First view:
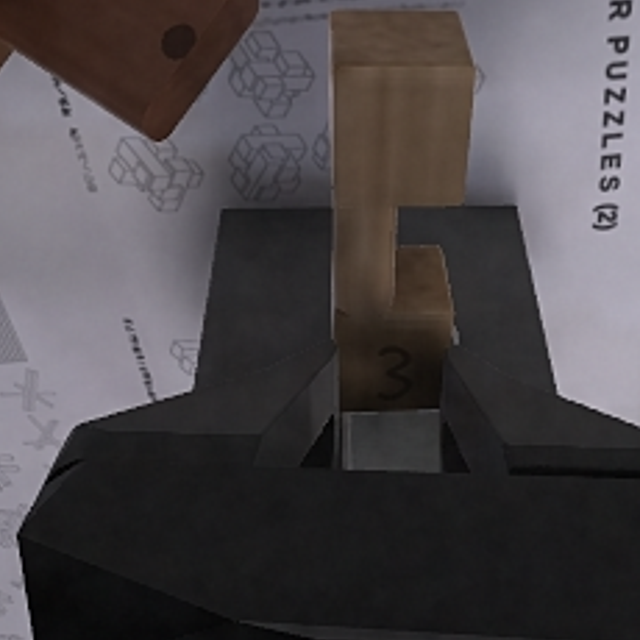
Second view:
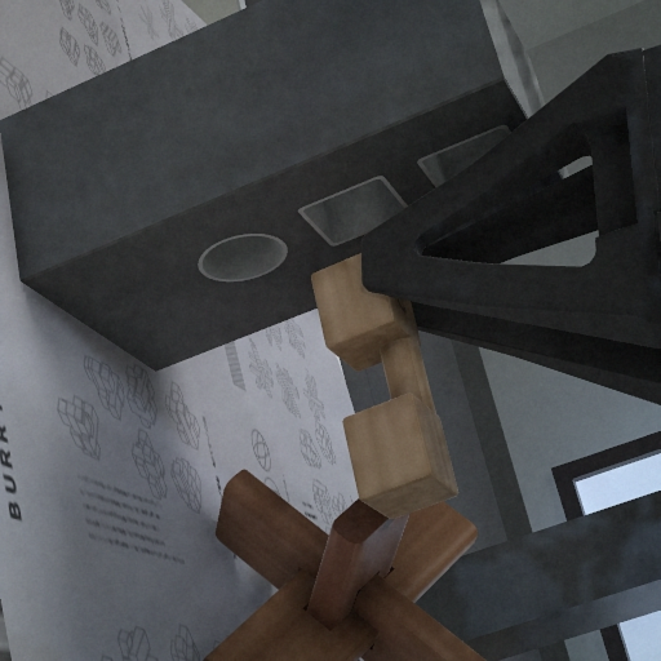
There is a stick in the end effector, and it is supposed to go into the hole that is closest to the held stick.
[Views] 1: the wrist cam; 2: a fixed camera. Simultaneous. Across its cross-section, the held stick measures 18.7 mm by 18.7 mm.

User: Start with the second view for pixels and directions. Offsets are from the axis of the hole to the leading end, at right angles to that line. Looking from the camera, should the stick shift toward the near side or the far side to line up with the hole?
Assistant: Near side

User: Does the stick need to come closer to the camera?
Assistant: Yes.

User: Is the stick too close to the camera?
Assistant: No.

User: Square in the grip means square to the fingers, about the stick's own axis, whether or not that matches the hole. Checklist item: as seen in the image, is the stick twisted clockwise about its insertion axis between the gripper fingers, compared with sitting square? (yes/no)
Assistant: No

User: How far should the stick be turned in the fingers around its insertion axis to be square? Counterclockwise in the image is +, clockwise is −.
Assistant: -5.9°

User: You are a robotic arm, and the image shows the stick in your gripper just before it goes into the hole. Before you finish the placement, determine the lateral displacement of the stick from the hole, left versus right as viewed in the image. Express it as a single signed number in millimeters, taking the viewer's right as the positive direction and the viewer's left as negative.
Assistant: -3.6 mm

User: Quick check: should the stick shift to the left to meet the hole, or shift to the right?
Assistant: It should shift to the right.

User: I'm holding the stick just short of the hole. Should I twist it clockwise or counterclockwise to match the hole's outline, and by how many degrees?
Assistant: Clockwise, 2.5 degrees.
